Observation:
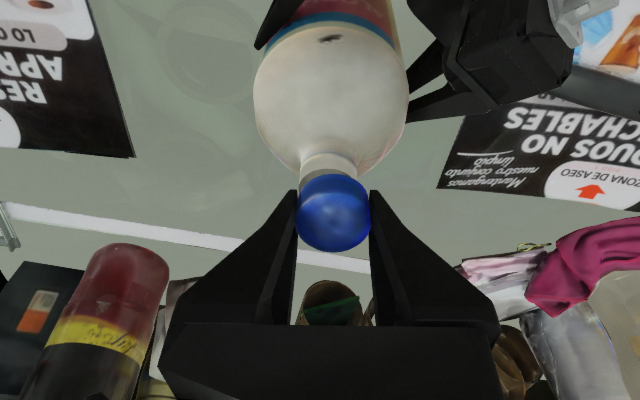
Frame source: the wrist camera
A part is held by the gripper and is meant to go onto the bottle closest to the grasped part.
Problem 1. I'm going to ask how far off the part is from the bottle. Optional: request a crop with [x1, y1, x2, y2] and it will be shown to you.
[280, 140, 400, 260]
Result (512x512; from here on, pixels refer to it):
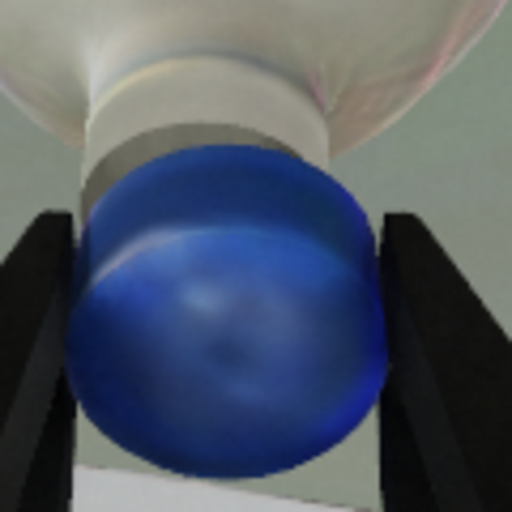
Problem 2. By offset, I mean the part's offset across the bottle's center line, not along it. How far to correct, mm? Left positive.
2 mm
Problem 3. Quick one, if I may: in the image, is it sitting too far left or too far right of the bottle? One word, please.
right
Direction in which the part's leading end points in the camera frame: [0.03, -0.62, 0.78]
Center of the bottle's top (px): (204, 215)
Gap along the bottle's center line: 7 mm
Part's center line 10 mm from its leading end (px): (226, 338)
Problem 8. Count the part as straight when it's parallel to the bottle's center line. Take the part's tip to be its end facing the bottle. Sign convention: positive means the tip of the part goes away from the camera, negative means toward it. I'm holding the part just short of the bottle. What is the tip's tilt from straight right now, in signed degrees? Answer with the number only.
8
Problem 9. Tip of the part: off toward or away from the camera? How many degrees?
Away, 8°
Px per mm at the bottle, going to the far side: 7.3
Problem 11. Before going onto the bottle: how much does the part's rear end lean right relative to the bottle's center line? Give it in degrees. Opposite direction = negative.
0
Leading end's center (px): (226, 268)
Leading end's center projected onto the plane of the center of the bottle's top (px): (227, 214)
